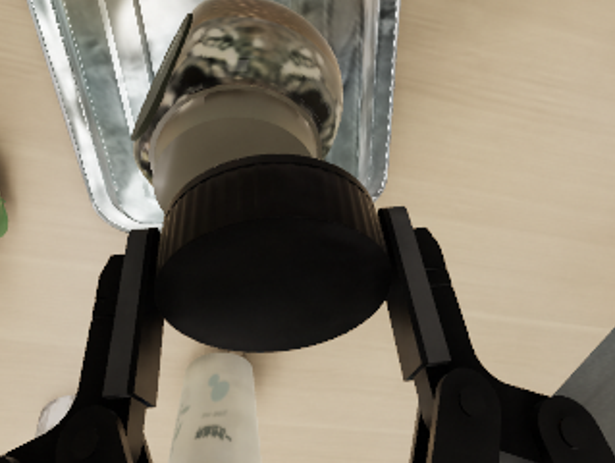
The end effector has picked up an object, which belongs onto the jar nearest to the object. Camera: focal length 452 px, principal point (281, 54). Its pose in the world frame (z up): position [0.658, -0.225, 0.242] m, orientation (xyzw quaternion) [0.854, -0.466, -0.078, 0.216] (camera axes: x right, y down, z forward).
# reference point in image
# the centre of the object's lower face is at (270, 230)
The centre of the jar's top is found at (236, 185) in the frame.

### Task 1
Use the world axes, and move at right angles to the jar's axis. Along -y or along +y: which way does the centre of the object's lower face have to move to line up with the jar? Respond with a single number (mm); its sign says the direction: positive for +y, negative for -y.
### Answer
9.1
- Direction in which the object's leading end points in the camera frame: [-0.07, -0.53, 0.84]
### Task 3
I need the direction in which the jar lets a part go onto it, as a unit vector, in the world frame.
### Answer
[0.00, 0.00, -1.00]
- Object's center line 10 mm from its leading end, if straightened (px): (272, 258)
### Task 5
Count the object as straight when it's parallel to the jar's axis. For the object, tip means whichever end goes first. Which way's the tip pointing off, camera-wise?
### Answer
Toward the camera.
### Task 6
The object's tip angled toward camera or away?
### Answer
toward
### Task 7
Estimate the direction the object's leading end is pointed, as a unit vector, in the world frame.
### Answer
[0.08, 0.06, -0.99]
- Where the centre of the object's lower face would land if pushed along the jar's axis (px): (268, 184)
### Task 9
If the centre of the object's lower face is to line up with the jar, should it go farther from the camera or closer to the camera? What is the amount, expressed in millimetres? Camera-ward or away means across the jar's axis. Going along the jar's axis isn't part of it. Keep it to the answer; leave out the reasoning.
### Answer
0.2 mm closer
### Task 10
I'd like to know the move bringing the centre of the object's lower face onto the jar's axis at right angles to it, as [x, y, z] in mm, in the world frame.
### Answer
[-5.6, 9.1, 0.0]
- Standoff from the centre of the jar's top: 19.3 mm
